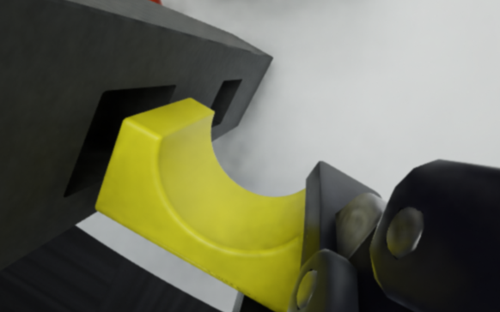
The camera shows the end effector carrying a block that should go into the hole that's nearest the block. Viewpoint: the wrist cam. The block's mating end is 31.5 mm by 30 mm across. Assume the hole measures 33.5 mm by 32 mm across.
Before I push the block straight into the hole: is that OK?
No. Roll the block 5° clockwise, as seen from its tail end. Then slide it straight in.
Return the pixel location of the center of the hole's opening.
(128, 134)
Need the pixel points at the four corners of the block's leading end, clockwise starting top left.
(121, 116), (191, 95), (162, 165), (89, 212)
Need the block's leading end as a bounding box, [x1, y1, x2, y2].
[89, 95, 191, 212]
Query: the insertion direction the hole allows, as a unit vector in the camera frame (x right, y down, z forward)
[-0.87, -0.50, 0.00]
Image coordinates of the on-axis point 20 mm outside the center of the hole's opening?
(187, 167)
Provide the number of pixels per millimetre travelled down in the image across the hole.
3.6
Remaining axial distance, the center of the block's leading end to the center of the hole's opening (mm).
6 mm
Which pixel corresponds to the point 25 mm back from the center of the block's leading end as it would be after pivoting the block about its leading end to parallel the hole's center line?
(220, 188)
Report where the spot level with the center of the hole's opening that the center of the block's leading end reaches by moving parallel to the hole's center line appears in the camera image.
(128, 135)
